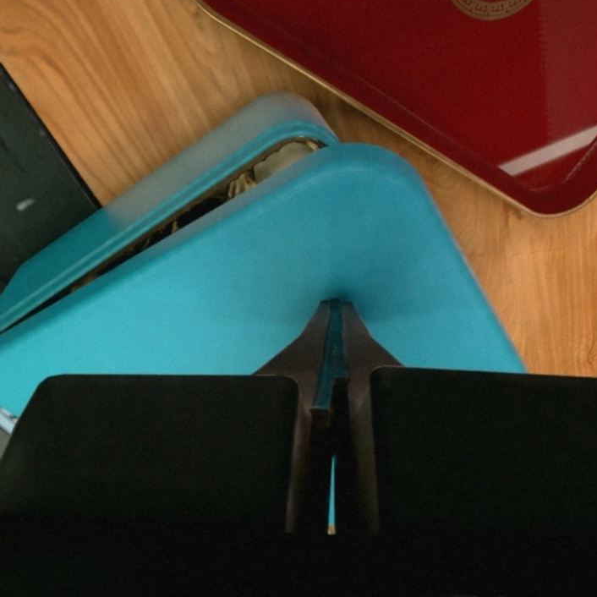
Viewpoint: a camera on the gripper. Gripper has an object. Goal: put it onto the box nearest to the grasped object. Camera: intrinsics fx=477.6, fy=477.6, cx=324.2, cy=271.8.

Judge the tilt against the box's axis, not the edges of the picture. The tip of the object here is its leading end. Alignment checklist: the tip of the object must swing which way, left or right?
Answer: left

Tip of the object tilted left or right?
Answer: Right

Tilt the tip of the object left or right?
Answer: Left

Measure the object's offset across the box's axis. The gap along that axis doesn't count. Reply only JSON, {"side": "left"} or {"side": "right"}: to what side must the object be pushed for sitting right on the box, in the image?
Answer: {"side": "left"}

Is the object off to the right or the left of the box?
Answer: It's off to the right.

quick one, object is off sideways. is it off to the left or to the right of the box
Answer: to the right

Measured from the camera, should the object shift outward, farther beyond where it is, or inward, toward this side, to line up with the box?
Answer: Outward

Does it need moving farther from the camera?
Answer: Yes.

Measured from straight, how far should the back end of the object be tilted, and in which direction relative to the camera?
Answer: 7°, toward the camera
